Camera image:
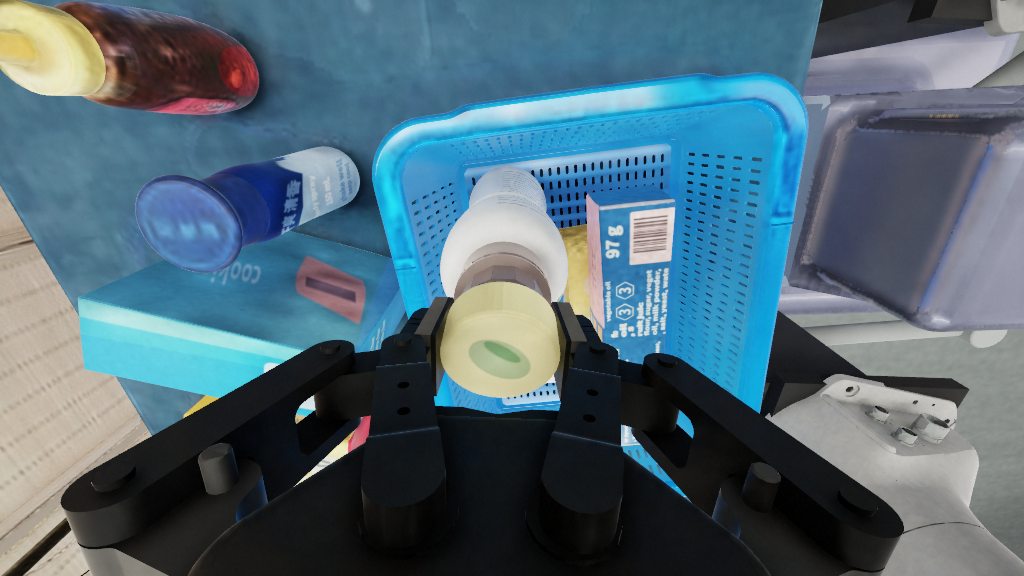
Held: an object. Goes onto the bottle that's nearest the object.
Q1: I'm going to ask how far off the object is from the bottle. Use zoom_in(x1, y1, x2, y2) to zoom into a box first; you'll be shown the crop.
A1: zoom_in(410, 240, 610, 440)
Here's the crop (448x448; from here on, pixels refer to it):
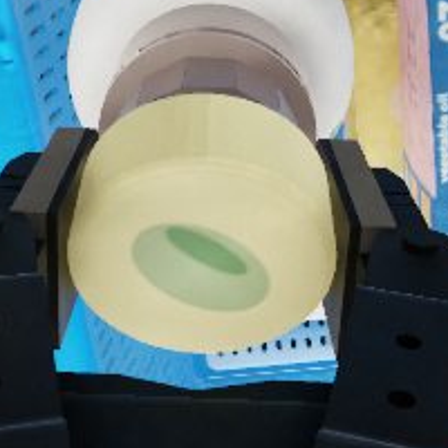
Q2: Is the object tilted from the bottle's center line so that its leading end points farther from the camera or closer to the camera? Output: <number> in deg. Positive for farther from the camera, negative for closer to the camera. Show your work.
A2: If it were straight, the object would be seen about 29° from end-on
It's seen about 41° from end-on
Its back end leans 41 - 29 = 12° farther from the camera, so its leading end points closer to the camera
=> -12
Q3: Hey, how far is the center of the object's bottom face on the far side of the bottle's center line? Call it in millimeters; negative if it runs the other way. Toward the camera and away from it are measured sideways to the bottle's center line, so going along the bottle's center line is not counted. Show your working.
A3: Leading end at (205, 190), bottle at (206, 175)
Gap along the axis ≈ 9.0 mm
Pushed straight on, it lands at (206, 164)
Its miss has a component of 10.7 px closer to the camera
Scale that way ≈ 5.05 px/mm
Offset = 10.7 / 5.05 = 2.1 mm
=> -2.1
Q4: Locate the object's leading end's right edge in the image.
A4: (326, 195)
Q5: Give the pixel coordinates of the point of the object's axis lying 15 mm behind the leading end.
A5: (202, 254)
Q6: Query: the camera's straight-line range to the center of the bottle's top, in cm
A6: 15.3 cm
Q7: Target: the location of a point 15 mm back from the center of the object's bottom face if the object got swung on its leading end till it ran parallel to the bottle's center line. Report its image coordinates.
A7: (202, 239)
